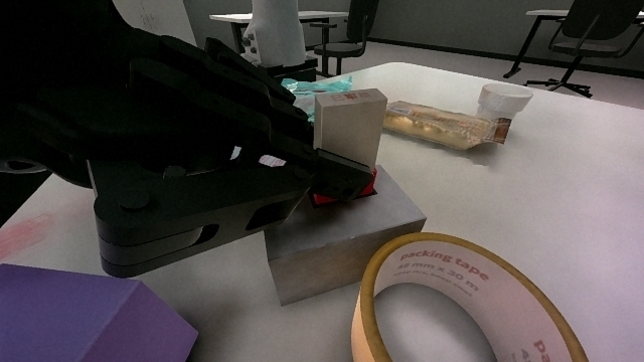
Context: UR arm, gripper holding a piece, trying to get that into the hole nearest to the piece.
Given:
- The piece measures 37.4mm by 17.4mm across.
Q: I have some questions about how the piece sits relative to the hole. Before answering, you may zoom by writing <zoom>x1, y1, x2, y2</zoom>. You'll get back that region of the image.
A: <zoom>230, 30, 440, 240</zoom>
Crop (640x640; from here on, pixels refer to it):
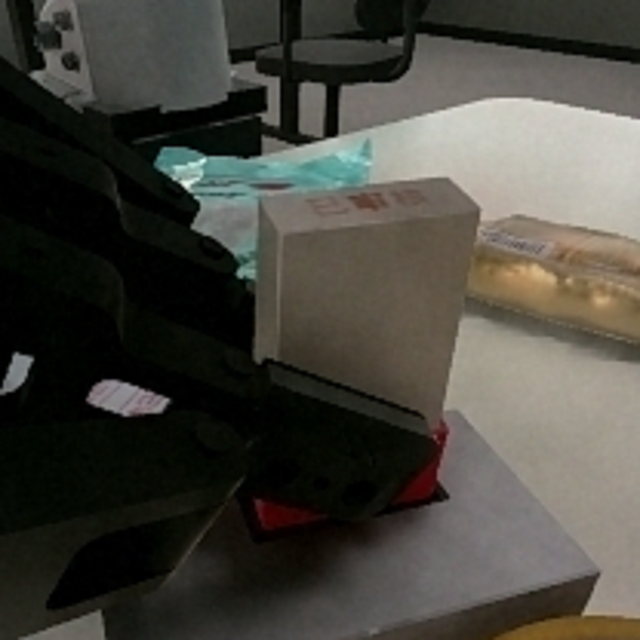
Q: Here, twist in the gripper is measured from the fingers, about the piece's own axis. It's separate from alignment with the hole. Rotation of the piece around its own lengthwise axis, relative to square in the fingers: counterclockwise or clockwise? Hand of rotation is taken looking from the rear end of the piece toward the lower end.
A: counterclockwise
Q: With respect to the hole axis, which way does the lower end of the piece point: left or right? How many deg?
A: left, 2 degrees
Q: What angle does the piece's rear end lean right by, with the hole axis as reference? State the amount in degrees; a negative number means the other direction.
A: 2
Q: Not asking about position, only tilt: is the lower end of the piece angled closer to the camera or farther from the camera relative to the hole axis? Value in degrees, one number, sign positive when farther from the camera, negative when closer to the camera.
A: 6
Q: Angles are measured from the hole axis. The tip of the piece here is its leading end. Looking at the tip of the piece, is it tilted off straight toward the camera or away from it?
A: Away
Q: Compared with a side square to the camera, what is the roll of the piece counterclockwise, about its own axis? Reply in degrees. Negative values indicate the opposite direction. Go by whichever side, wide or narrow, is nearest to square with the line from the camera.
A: 24
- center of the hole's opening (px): (337, 487)
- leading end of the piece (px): (337, 484)
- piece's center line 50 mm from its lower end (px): (360, 279)
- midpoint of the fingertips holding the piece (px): (359, 418)
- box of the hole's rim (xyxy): [238, 443, 441, 539]
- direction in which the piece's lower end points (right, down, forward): [-0.02, 0.70, 0.71]
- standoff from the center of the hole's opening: 1.2 mm
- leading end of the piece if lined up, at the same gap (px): (338, 483)
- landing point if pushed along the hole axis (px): (336, 487)
